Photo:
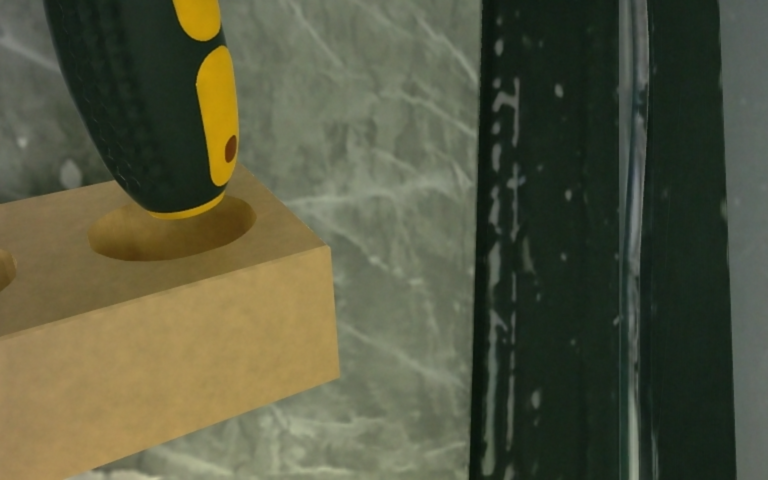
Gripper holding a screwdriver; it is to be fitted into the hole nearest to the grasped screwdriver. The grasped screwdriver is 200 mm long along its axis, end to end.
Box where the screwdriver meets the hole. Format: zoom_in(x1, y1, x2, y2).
zoom_in(10, 0, 360, 350)
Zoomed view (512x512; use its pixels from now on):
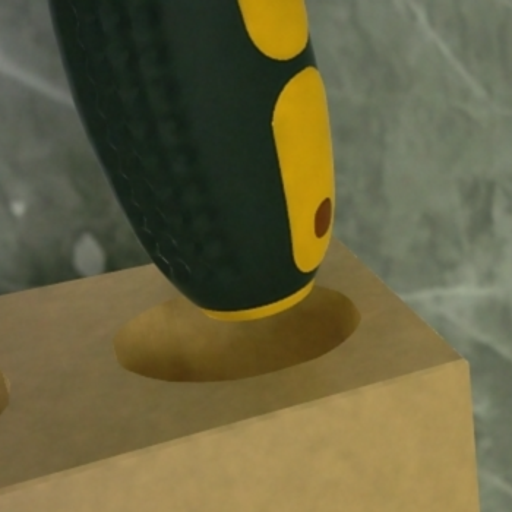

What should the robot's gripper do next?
Swing the screwdriver's rear end 5 degrees right and 5 degrees farther from the camera, pivoting on its leading end. Shift the screwdriver 3.8 mm left and 2.2 mm closer to the camera. Then guide it straight in.

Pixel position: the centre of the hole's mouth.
(238, 327)

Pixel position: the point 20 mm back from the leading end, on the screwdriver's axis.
(225, 176)

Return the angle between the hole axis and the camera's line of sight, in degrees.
65

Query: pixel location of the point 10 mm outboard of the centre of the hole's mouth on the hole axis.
(227, 267)

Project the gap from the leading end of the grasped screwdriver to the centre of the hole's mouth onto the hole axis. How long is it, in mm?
3.9 mm

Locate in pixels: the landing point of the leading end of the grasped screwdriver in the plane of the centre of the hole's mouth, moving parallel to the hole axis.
(262, 317)

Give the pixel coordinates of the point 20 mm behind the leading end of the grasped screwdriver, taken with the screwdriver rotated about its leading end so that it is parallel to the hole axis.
(236, 169)
